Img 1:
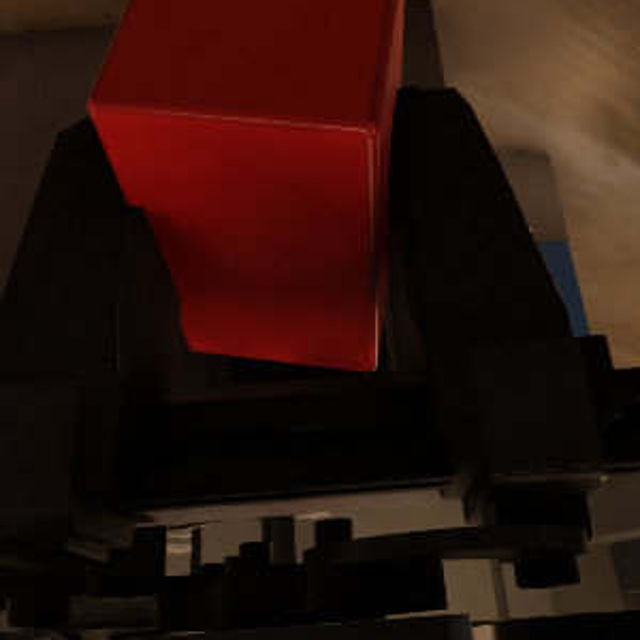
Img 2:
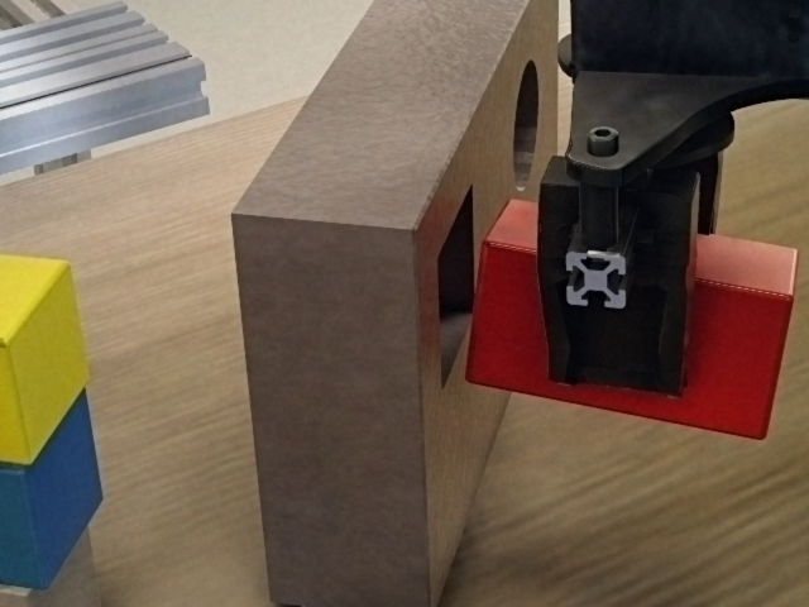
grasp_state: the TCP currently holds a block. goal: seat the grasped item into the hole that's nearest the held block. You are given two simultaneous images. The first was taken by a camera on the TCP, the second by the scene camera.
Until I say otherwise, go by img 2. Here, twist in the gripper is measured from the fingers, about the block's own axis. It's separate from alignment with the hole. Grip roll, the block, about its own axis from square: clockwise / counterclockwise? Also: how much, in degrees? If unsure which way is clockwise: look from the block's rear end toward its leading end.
12 degrees clockwise
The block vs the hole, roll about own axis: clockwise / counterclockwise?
Clockwise
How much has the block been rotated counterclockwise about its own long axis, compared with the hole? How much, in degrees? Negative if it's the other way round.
-12
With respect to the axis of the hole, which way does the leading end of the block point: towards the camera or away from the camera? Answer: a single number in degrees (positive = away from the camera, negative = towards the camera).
-2
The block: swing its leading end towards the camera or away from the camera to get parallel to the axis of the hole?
Away
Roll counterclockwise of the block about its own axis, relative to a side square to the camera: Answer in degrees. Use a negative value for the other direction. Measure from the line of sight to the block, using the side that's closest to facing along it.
21
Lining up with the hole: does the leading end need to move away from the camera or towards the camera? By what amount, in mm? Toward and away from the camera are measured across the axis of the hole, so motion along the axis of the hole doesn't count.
0.5 mm away
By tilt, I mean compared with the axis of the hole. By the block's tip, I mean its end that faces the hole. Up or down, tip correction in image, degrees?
Down 5°
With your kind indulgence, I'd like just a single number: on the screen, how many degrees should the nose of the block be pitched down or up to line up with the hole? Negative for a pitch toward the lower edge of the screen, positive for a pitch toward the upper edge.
-5°
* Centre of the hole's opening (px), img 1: (297, 289)
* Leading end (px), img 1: (296, 278)
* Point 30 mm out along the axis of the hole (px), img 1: (281, 209)
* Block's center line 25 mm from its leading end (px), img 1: (283, 195)
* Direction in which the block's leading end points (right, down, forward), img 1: [0.05, 0.59, 0.81]
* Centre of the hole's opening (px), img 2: (457, 286)
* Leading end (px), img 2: (485, 287)
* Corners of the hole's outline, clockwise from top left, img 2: (472, 182), (475, 311), (441, 392), (437, 257)
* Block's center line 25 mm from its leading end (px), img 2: (604, 309)
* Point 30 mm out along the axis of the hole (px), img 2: (600, 300)
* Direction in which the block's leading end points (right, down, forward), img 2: [-0.97, -0.18, 0.18]
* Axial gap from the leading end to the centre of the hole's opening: 6.0 mm
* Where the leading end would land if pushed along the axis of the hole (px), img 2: (456, 284)
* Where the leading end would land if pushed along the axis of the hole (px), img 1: (299, 292)
